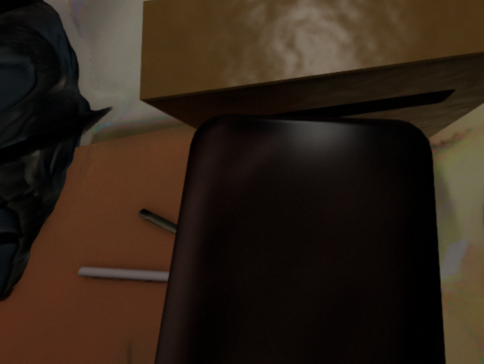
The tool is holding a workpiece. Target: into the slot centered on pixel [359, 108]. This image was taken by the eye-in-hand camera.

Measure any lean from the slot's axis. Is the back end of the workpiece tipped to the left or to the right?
left
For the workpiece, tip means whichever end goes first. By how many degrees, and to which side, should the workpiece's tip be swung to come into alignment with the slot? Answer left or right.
9.8 degrees, left
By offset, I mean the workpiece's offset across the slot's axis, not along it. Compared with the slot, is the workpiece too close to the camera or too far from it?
Too close
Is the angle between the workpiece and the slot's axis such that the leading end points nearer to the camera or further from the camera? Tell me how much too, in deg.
1.2° further
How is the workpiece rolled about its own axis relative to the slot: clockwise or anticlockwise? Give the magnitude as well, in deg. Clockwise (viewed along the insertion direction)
0.9° clockwise
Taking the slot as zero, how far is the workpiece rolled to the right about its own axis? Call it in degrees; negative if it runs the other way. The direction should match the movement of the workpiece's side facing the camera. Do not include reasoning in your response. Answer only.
0.9
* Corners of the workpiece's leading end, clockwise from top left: x=210, y=111, x=413, y=118, x=402, y=129, x=225, y=122
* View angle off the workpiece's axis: 74.1°
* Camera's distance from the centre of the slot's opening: 12.9 cm
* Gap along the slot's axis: 10 mm
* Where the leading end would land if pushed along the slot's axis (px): x=308, y=92
